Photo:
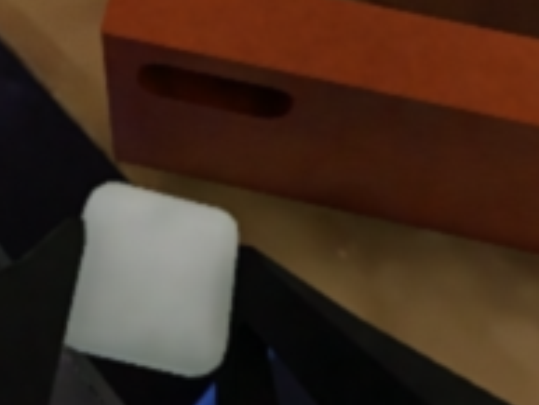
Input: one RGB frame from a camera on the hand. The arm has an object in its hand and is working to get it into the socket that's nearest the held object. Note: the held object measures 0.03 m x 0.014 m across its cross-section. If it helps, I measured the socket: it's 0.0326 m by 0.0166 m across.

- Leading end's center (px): (165, 201)
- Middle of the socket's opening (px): (213, 92)
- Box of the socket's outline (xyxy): [137, 63, 294, 118]
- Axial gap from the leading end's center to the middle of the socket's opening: 23.6 mm
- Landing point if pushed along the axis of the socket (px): (187, 94)
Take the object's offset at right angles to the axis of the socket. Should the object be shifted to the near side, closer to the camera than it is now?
Yes
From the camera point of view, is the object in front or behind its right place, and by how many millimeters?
Behind, 3.5 mm
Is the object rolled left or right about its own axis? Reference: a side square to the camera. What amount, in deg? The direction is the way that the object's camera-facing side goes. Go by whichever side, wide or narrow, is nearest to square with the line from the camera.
Right, 9 degrees
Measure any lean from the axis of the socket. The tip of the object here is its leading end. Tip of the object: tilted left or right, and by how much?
Left by 2°
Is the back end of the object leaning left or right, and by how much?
Right, 2°
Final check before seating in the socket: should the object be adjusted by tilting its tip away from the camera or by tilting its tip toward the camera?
It should be adjusted by tilting its tip 11° toward the camera.
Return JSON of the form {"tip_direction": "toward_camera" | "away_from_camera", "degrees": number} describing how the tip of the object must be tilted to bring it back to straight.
{"tip_direction": "toward_camera", "degrees": 11}
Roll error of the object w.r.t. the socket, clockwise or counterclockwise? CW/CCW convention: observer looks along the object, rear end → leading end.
Clockwise
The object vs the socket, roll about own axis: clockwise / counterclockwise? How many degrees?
Clockwise, 9 degrees
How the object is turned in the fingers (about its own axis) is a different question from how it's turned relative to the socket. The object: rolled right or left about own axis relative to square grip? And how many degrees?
Left, 1 degree
